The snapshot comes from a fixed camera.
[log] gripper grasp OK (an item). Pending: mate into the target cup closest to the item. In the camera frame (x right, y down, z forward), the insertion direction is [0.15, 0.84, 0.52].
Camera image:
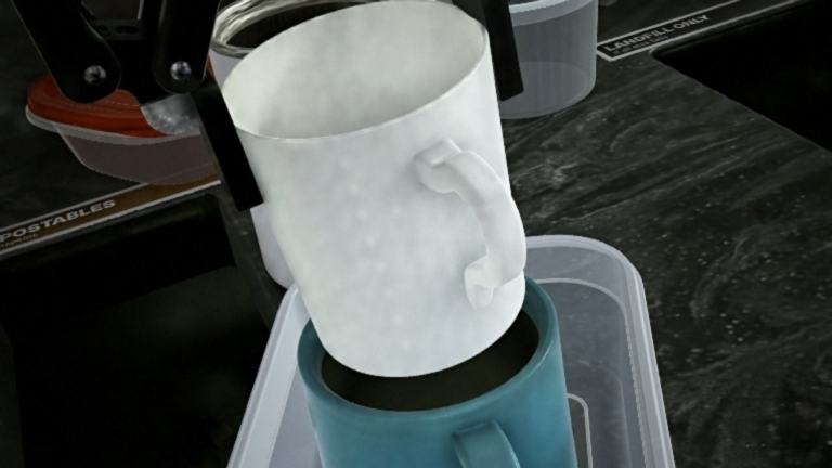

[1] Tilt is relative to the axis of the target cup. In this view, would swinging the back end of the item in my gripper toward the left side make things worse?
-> Yes

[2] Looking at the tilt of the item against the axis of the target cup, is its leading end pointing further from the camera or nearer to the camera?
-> further
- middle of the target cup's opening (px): (425, 328)
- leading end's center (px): (420, 301)
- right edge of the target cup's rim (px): (543, 306)
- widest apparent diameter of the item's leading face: 214 px
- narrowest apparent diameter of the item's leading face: 135 px
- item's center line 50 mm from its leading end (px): (381, 167)
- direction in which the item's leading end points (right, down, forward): [0.22, 0.78, 0.58]
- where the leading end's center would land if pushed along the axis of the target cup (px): (425, 328)
